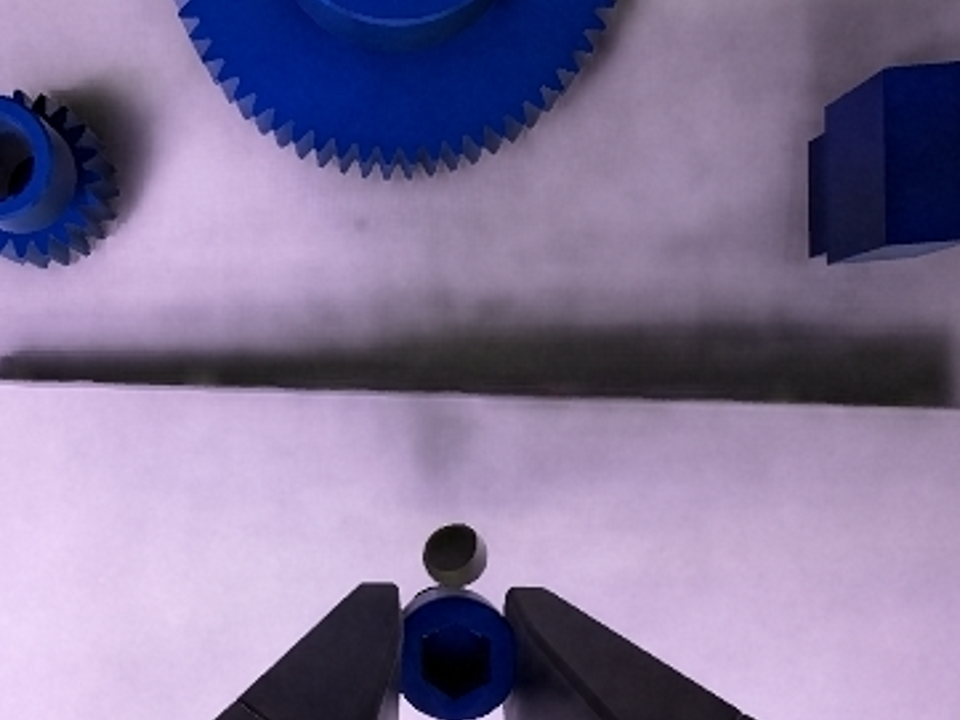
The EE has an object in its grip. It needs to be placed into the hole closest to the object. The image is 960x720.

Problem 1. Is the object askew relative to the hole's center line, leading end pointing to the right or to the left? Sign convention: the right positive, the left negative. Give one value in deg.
1
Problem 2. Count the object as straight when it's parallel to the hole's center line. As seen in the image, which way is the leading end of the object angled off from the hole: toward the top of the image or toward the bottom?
bottom
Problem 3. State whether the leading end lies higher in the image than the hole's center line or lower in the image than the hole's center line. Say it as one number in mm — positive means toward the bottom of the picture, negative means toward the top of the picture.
5.4
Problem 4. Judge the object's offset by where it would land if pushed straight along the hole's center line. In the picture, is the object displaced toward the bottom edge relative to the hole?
Yes
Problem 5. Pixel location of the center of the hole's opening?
(455, 555)
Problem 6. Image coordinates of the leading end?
(438, 617)
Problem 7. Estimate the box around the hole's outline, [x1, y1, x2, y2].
[423, 524, 487, 586]
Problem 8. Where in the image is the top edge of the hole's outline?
(455, 524)
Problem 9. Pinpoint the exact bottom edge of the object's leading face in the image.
(438, 650)
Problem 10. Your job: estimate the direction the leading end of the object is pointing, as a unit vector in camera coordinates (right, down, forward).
[0.02, -0.09, 1.00]
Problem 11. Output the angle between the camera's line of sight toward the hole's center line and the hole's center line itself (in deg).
10 degrees
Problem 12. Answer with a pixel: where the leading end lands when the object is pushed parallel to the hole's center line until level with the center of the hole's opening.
(431, 593)
